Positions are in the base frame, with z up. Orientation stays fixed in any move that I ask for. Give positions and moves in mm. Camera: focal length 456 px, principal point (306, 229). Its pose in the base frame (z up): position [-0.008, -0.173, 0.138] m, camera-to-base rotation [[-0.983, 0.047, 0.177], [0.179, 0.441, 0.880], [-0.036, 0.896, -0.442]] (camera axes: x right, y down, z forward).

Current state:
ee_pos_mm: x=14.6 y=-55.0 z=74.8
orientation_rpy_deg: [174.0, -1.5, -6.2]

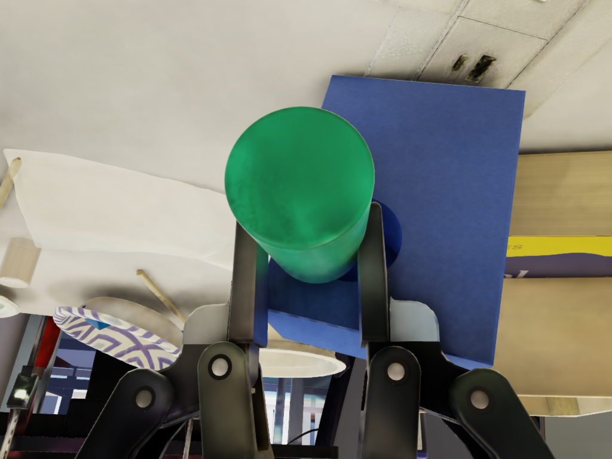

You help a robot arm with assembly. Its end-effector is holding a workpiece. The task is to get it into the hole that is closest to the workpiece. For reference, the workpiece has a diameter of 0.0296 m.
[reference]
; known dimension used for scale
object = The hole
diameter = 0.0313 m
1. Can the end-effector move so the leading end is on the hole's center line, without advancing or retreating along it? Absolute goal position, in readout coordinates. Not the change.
x=3.4 y=-55.0 z=72.2
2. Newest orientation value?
[174.0, -1.5, -6.2]
